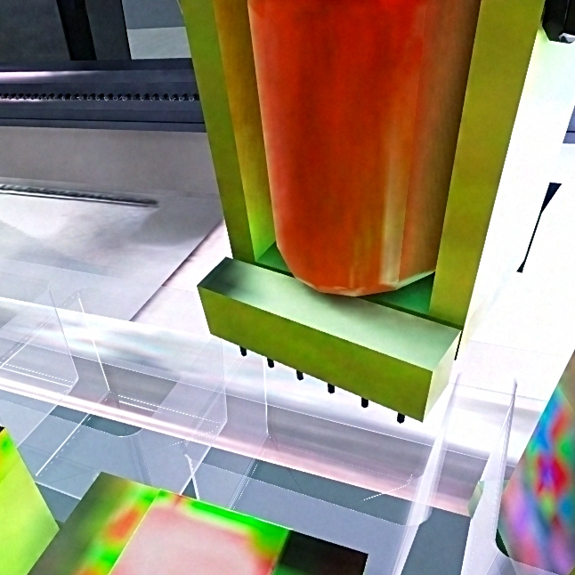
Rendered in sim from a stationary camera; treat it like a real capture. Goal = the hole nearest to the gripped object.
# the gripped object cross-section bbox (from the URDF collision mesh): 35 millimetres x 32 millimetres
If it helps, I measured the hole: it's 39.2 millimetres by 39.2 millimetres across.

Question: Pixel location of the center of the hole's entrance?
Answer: (326, 403)

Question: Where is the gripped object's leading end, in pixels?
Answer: (370, 316)

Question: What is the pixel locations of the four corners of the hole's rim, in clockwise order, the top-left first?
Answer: (263, 320), (467, 359), (424, 531), (173, 452)

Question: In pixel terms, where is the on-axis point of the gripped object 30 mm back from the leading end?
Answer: (380, 104)

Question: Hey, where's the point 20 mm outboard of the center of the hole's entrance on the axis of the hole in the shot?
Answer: (335, 306)

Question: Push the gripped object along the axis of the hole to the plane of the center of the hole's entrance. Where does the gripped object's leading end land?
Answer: (357, 405)

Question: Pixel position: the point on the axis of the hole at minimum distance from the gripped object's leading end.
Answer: (334, 315)

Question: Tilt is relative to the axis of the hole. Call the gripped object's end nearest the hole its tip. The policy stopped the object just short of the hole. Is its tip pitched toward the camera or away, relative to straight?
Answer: Its tip is pitched away from the camera.

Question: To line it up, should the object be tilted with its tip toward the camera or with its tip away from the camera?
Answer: Tilt it 9.6° with its tip toward the camera.

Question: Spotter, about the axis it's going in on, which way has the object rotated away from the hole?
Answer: Clockwise

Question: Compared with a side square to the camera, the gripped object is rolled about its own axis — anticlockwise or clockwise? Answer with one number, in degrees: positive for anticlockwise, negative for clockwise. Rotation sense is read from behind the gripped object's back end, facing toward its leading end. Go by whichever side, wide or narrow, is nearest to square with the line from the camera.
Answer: -26.7

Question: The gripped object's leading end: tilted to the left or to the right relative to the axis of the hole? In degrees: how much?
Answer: right, 4.1°

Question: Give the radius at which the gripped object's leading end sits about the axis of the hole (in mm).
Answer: 5.2 mm
